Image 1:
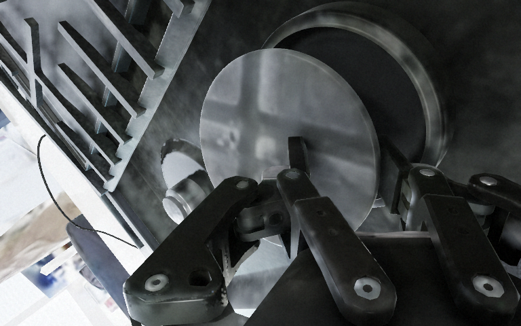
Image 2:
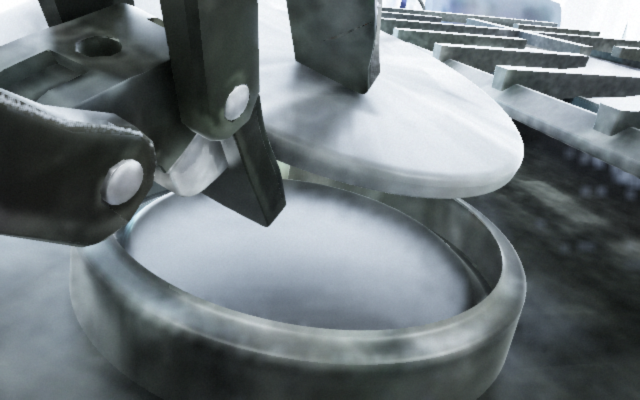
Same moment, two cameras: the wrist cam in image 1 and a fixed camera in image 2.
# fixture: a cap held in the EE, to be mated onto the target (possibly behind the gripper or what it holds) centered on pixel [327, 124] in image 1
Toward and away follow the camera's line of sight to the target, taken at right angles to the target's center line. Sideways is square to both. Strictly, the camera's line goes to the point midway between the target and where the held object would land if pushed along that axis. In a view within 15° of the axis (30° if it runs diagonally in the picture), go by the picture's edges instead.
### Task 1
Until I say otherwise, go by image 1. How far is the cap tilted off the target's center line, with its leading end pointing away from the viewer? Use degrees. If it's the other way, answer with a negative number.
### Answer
12
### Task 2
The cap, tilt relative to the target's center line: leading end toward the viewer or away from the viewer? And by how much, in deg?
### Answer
away, 12°
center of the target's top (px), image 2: [308, 207]
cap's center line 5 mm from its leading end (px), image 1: [273, 158]
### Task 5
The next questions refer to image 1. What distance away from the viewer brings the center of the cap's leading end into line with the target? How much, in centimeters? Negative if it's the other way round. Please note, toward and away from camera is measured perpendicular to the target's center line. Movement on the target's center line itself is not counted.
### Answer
-1.08
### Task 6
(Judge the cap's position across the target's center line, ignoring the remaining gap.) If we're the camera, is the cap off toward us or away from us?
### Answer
away from us
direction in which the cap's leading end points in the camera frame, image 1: [0.59, -0.32, 0.74]
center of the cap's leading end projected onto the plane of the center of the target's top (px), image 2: [308, 192]
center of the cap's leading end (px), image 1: [278, 155]
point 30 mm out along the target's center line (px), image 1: [298, 148]
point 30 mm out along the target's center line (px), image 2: [326, 104]
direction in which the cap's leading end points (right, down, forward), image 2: [-0.32, 0.79, 0.52]
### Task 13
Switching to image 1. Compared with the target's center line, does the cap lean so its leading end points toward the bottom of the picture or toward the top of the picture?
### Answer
down
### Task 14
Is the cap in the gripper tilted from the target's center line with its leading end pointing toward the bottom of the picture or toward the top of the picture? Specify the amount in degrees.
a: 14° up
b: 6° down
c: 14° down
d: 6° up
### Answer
b
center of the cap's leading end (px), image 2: [328, 79]
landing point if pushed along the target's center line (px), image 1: [312, 128]
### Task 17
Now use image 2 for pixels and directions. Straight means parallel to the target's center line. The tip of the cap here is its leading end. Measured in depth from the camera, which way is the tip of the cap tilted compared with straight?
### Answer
Away from the camera
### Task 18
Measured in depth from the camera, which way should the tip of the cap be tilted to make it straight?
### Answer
Toward the camera
